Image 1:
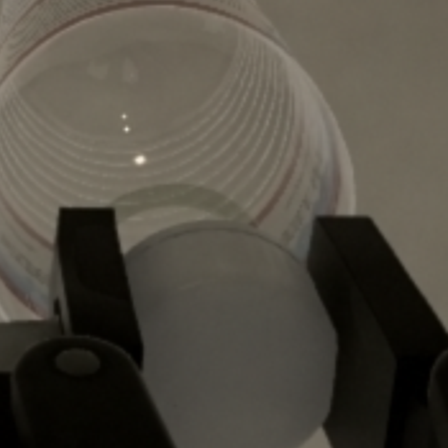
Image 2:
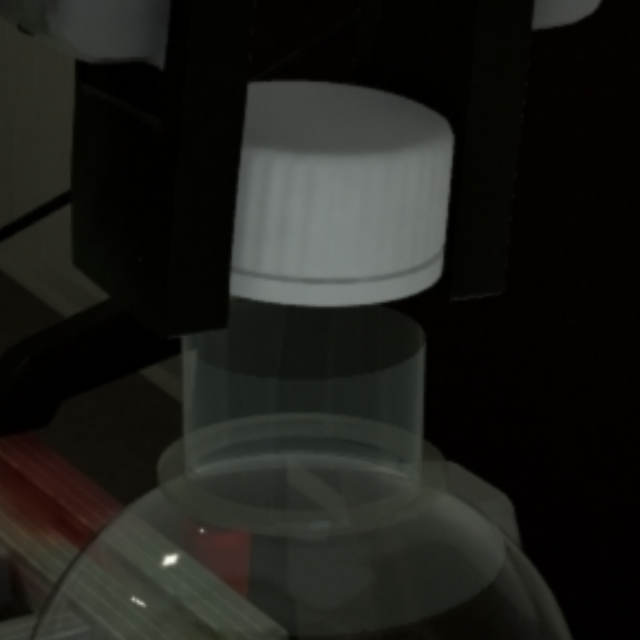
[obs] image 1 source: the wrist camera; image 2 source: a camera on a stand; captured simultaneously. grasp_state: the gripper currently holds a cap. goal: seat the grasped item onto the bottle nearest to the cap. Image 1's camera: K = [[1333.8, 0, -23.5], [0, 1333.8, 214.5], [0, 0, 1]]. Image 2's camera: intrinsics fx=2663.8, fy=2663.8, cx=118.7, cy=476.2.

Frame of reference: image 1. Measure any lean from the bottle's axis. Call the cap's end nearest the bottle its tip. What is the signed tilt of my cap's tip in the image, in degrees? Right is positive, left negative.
-2.4°
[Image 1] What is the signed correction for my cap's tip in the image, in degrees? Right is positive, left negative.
2.4°
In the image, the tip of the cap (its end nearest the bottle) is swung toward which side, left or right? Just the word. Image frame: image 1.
left
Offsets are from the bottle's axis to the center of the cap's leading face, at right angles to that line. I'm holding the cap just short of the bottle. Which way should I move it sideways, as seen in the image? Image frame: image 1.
Left.
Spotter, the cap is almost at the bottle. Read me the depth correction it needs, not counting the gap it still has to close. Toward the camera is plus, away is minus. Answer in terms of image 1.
-3.3 mm
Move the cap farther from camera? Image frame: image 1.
Yes
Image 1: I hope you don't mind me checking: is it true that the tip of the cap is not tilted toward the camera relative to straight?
No
